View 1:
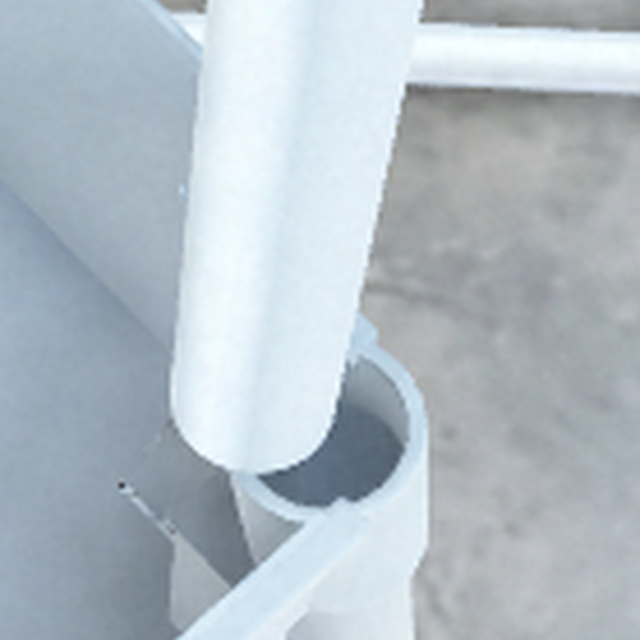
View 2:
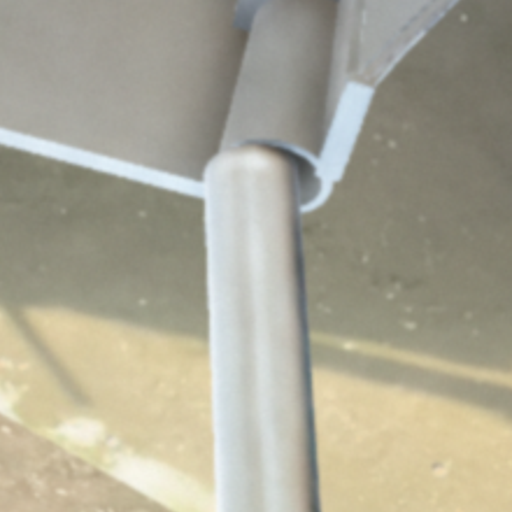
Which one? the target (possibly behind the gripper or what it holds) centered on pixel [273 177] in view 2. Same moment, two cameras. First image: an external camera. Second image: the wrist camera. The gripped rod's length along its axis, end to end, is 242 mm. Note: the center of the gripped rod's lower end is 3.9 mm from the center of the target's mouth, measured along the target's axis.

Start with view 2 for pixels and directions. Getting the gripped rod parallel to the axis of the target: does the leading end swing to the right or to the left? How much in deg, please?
13° right

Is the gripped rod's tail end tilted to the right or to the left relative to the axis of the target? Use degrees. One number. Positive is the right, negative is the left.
+13

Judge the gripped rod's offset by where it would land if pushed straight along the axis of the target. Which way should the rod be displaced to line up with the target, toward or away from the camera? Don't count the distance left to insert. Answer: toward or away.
away

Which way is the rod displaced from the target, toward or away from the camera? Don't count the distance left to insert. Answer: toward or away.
toward
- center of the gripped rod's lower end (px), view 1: (252, 402)
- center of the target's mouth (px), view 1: (323, 426)
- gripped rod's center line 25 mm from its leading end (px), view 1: (276, 244)
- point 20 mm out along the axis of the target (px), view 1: (312, 347)
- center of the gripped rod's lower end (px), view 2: (250, 172)
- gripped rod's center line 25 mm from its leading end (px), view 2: (258, 309)
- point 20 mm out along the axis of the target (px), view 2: (248, 281)
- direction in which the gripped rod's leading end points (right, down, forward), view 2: [-0.02, -0.88, 0.48]
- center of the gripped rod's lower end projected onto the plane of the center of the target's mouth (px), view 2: (255, 152)
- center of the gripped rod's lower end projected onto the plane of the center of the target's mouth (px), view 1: (255, 417)

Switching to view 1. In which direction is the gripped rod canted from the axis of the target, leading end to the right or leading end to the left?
left

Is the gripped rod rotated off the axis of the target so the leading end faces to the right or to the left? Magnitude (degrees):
10° left
